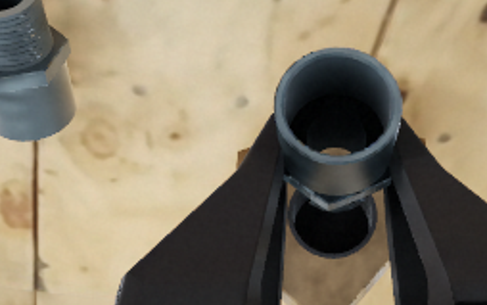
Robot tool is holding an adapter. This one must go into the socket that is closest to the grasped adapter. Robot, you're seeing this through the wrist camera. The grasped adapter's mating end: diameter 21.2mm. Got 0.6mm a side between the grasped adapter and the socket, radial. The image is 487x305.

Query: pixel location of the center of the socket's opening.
[332, 214]
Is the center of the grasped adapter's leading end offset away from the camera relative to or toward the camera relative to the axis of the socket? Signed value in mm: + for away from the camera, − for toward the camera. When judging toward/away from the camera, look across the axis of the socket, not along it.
2.7
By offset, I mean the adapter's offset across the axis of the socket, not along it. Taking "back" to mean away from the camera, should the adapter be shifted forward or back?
forward
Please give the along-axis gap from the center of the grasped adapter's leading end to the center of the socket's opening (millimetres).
29.2 mm
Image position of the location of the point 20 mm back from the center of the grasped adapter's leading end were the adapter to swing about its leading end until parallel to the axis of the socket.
[337, 144]
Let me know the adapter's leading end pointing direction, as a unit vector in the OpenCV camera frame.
[0.03, 0.37, 0.93]
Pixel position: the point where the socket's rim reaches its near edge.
[329, 253]
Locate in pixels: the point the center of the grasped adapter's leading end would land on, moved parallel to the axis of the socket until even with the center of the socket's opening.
[332, 204]
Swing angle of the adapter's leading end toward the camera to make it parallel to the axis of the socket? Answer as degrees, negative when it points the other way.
-1
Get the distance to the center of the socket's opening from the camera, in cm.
22.4 cm
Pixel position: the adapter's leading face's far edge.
[337, 134]
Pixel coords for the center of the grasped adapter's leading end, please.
[335, 172]
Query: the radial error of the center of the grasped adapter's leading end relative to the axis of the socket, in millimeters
2.7 mm
